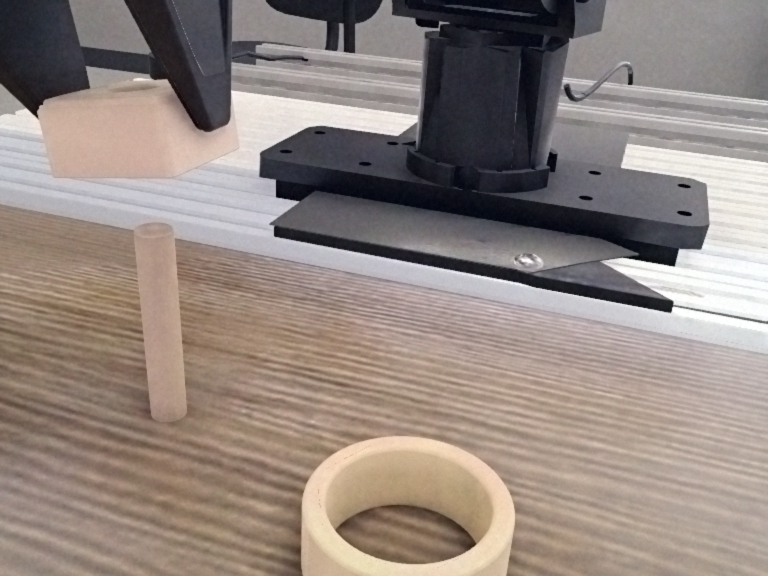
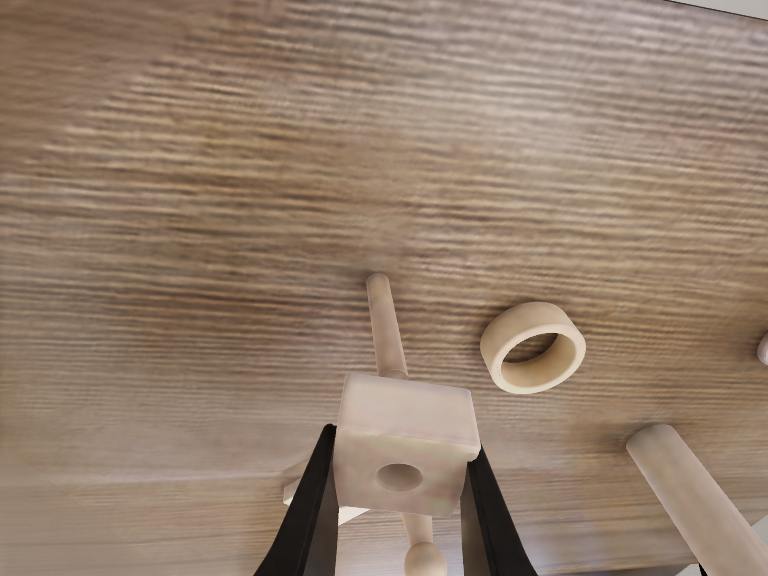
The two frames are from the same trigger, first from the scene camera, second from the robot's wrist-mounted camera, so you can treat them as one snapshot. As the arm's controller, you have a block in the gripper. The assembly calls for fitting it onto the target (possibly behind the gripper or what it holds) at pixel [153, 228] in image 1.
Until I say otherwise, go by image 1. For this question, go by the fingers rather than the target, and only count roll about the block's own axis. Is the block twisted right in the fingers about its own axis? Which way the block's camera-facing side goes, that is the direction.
no

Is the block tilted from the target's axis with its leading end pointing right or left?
right

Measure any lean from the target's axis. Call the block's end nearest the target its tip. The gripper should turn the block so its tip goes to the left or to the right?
So the tip goes to the left.

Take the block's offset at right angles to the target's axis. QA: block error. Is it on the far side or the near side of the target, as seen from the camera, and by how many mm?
Far side, 2.0 mm

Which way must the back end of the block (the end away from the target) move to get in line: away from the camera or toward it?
Toward it

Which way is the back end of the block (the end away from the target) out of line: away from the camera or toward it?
Away from the camera
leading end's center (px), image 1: [151, 162]
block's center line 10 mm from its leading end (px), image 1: [142, 115]
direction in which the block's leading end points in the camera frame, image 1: [0.08, 0.93, 0.37]
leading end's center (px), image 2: [399, 419]
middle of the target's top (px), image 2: [393, 380]
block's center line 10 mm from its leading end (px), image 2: [399, 455]
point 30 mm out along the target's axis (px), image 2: [411, 483]
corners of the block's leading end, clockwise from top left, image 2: [345, 371], [473, 387], [445, 461], [336, 447]
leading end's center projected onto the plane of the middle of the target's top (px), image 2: [392, 376]
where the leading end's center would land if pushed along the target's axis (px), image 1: [156, 225]

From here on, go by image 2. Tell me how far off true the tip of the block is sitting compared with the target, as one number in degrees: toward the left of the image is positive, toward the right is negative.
-7.9°

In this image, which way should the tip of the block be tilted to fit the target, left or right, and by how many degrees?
Left, 7.9 degrees

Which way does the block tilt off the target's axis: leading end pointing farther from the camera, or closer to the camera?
farther

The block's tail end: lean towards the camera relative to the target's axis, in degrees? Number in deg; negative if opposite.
+3.7
